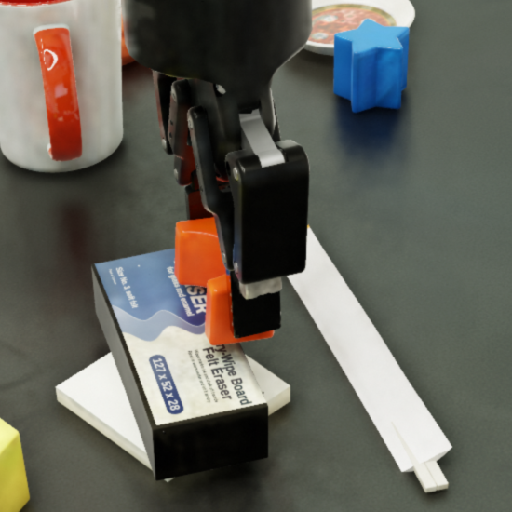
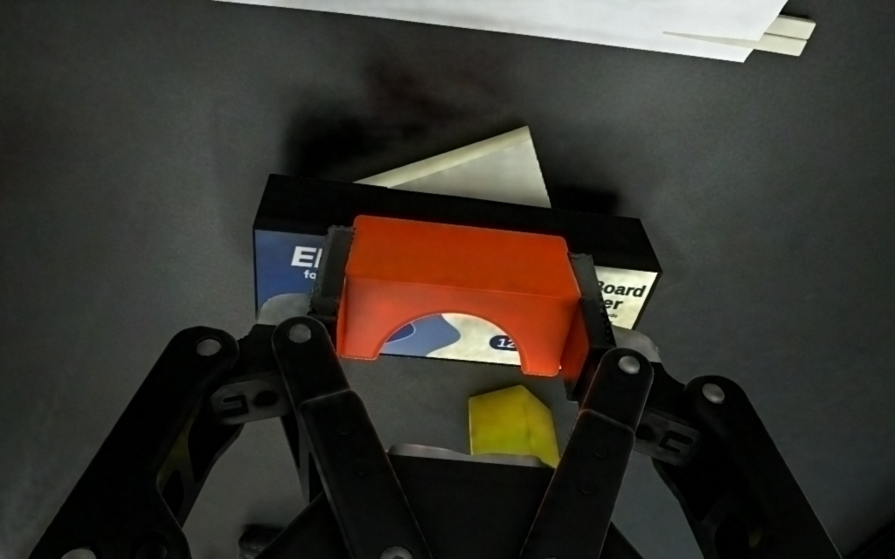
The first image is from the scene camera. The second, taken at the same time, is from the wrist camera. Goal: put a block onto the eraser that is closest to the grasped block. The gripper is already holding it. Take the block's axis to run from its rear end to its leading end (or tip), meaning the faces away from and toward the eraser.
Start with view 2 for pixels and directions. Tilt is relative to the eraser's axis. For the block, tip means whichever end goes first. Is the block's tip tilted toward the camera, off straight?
No.
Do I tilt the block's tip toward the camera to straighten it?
Yes.
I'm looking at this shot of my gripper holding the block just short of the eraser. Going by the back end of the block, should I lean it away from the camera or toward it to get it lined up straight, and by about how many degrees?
Away from the camera, 6°
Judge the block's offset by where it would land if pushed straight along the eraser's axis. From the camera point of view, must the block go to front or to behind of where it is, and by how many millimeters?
To behind, 23.6 mm
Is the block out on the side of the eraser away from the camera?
No
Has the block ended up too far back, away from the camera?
No
